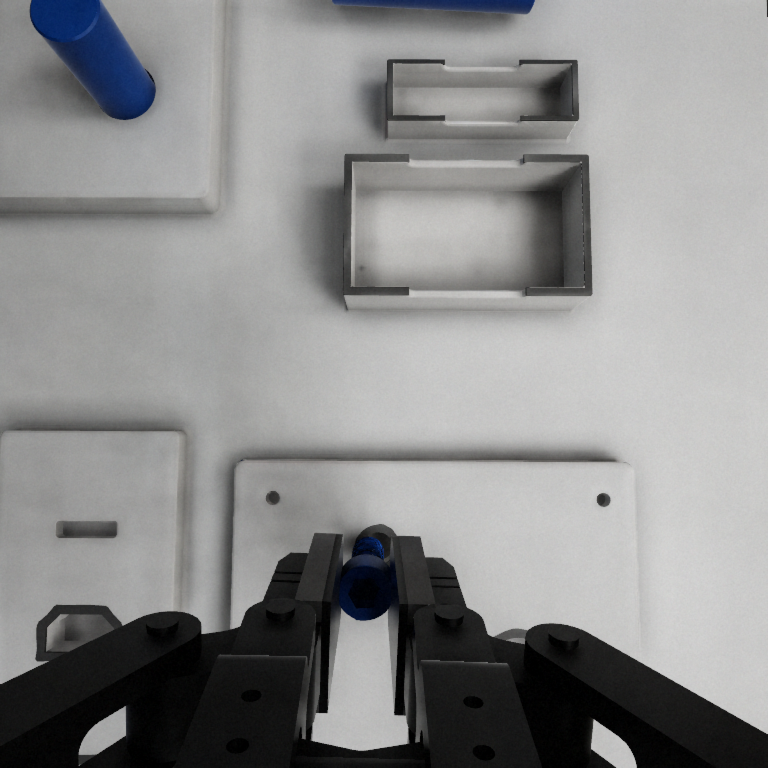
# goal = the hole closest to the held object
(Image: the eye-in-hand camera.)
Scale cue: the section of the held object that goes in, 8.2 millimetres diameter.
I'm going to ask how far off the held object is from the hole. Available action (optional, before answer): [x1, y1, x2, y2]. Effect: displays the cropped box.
[320, 500, 420, 600]
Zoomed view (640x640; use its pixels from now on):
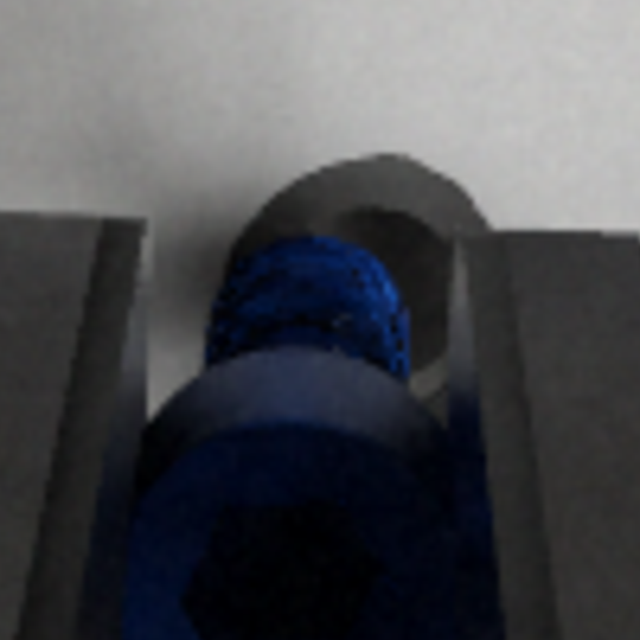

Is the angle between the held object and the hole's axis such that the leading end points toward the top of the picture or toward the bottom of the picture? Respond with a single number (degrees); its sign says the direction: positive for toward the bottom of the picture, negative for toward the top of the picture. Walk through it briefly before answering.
Leading end at (308, 328)
20 mm back along its center line: (294, 513)
If it were straight, that would be at (292, 411)
The difference has a component of 103.9 px toward the bottom of the picture
At about 27.84 px/mm, that's 103.9 / 27.84 = 3.7 mm
Its back end leans asin(3.7 / 20) = 11° that way, so its leading end points toward the top of the picture
Answer: -11

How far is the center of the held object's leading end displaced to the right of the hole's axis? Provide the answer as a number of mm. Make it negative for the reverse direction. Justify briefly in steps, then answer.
Leading end at (308, 328), hole at (369, 313)
Gap along the axis ≈ 3.4 mm
Pushed straight in, it lands at (310, 316)
Its miss has a component of 59.5 px to the left
Scale that way ≈ 23.65 px/mm
Offset = 59.5 / 23.65 = 2.5 mm
Answer: -2.5
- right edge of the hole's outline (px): (474, 313)
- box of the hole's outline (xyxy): [268, 208, 473, 418]
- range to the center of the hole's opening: 18.4 cm
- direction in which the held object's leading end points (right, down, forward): [0.00, -0.09, 1.00]
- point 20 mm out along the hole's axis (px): (362, 391)
